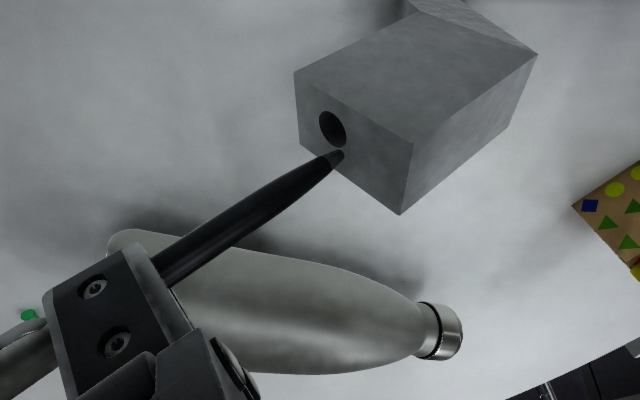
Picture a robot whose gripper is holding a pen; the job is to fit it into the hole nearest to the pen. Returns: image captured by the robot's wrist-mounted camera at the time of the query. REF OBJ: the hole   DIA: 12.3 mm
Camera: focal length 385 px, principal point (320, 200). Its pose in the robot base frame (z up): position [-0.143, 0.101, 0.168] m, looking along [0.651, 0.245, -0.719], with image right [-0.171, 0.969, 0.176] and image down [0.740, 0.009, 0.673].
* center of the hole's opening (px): (332, 129)
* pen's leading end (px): (341, 153)
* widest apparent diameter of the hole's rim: 41 px
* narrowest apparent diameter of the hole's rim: 22 px
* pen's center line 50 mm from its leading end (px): (197, 248)
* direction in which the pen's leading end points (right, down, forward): [0.74, -0.52, 0.42]
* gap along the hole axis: 2.0 mm
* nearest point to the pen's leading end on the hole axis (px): (327, 132)
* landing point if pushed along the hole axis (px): (346, 150)
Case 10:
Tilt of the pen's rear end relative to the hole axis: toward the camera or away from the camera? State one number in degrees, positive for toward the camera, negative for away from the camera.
-1
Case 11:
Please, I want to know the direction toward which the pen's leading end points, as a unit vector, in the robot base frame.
[-0.24, 0.82, -0.52]
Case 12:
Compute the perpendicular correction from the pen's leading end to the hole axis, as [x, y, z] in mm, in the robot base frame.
[-4.1, -4.2, -4.8]
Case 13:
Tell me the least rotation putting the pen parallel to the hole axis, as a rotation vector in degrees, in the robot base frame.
[0, 0, -1]
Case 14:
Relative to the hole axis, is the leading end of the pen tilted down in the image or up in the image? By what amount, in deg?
0°
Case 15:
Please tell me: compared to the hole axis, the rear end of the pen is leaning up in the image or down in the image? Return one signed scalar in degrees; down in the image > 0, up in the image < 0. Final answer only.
0
